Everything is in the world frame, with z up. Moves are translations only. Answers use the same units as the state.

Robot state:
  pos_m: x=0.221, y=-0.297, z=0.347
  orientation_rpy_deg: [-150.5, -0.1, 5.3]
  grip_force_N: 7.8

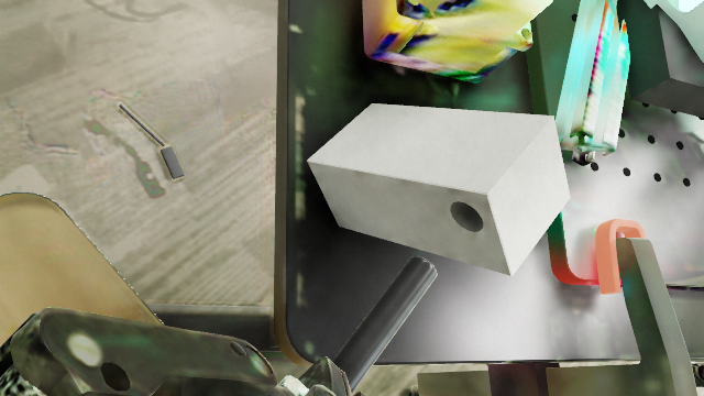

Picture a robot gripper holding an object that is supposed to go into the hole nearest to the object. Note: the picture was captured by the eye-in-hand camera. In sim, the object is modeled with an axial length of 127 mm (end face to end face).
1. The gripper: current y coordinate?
-0.297

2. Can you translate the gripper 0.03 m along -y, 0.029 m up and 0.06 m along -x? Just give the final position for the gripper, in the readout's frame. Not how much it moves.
x=0.161, y=-0.327, z=0.376
